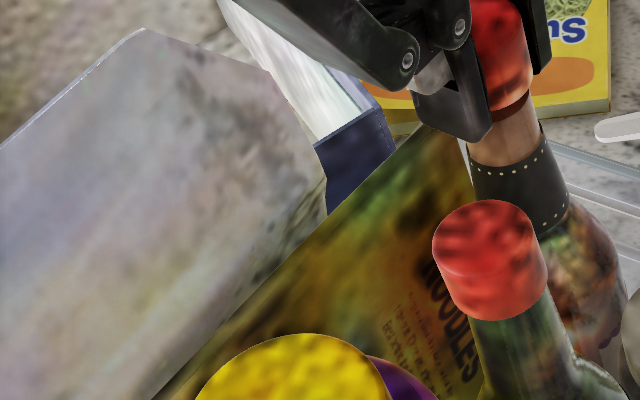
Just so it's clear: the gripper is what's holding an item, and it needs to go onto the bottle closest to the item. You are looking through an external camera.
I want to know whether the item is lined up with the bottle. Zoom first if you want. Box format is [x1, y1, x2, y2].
[430, 0, 580, 150]
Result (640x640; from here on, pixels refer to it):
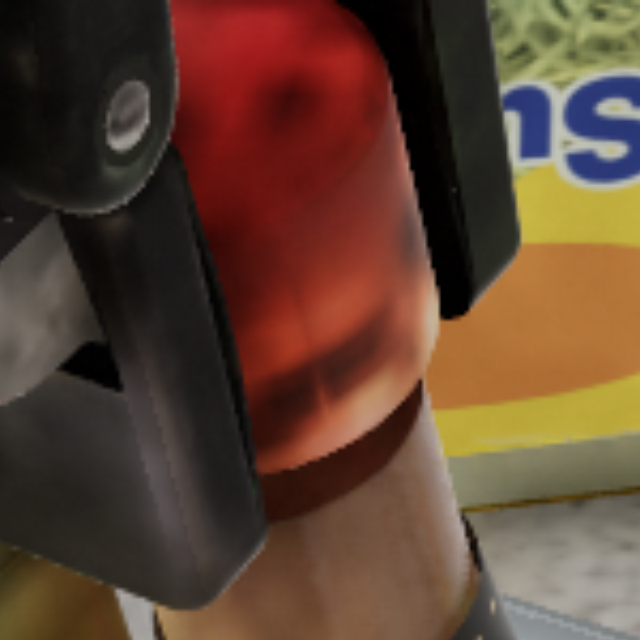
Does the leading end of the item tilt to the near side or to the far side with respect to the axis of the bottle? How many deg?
Far side, 2°
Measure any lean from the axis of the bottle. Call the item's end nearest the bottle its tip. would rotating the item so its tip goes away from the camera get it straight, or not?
no
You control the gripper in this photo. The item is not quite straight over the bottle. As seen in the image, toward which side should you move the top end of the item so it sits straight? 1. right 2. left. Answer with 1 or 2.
2
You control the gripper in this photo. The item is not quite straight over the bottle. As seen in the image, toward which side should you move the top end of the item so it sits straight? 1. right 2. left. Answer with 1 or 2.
2
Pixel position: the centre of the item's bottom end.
(239, 337)
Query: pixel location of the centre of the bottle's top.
(261, 410)
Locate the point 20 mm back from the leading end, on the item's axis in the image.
(191, 107)
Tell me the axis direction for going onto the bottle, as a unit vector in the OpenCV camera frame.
[0.31, 0.65, 0.69]
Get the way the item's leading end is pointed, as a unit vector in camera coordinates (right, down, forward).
[0.25, 0.64, 0.73]
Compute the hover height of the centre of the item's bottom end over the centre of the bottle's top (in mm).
6.4 mm
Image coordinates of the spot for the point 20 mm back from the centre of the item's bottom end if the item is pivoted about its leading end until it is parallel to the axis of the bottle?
(170, 104)
